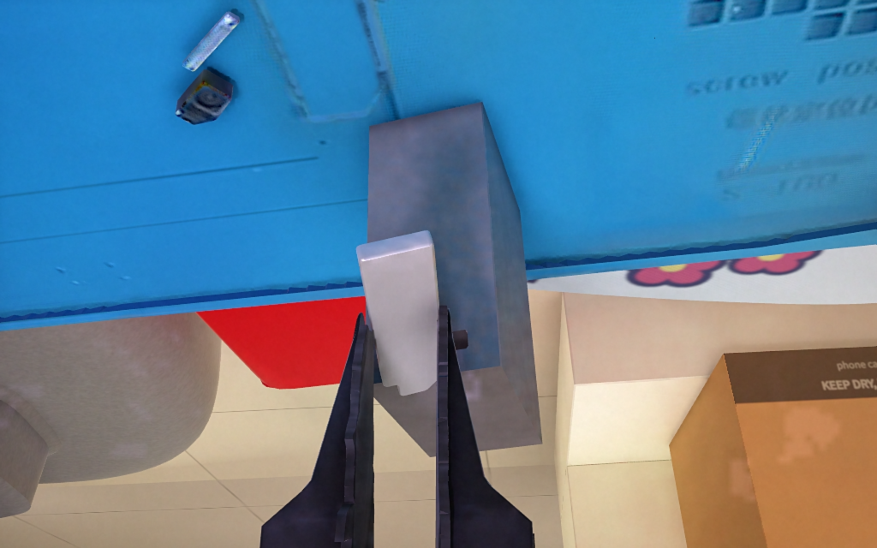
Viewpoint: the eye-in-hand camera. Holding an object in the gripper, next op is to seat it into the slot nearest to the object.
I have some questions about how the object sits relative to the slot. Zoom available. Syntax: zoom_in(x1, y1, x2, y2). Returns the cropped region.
zoom_in(250, 210, 540, 500)
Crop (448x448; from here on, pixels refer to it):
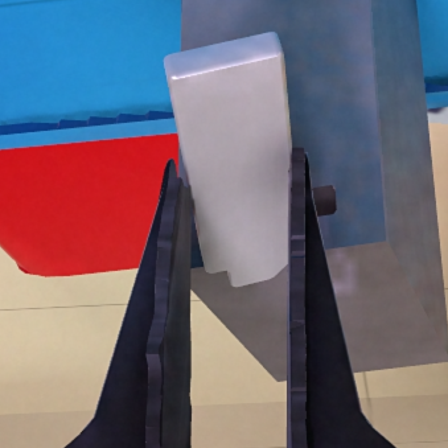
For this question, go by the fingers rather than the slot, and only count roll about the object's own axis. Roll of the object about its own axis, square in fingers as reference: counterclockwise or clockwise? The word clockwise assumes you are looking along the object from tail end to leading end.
Counterclockwise
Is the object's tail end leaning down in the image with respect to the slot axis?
No
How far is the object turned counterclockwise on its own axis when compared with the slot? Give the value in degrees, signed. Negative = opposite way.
14
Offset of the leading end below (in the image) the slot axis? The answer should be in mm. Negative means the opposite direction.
9.9
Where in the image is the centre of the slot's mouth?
(289, 206)
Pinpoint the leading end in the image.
(255, 272)
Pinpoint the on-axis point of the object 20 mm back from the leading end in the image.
(240, 168)
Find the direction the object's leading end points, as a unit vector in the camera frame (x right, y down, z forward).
[0.05, 0.64, 0.76]
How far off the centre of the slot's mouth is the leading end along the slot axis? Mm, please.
3.9 mm
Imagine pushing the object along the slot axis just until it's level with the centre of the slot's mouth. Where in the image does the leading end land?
(265, 284)
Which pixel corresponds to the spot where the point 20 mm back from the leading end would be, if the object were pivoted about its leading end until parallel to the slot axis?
(197, 199)
